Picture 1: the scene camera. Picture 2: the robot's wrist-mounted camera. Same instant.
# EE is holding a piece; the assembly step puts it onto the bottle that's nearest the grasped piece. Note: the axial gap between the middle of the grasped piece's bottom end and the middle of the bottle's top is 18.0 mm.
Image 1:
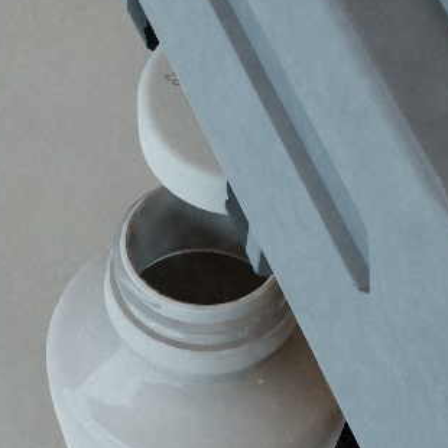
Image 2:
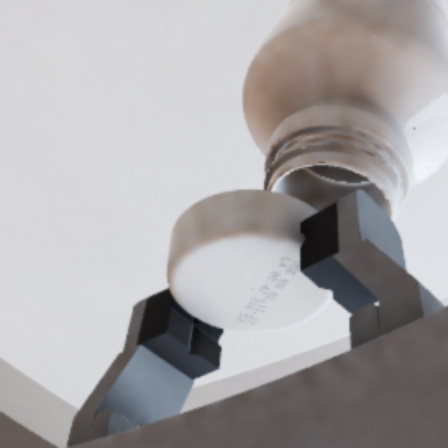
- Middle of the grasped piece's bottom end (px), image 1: (239, 124)
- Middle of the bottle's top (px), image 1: (205, 240)
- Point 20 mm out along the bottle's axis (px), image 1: (207, 177)
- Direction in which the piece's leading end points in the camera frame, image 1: [0.10, 0.39, 0.91]
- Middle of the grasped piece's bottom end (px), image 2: (252, 246)
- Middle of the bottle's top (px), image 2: (330, 209)
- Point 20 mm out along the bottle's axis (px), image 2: (316, 269)
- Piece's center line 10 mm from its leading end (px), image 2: (251, 278)
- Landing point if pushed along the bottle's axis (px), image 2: (269, 193)
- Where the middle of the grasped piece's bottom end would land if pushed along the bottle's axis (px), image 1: (236, 182)

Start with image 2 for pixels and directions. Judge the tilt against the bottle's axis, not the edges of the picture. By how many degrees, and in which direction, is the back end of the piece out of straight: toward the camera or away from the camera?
3.7°, toward the camera

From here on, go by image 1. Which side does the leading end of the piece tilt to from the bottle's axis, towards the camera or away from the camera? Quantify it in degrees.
12.6° away

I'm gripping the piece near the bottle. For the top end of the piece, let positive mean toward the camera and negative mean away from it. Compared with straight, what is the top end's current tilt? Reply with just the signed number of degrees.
12.6
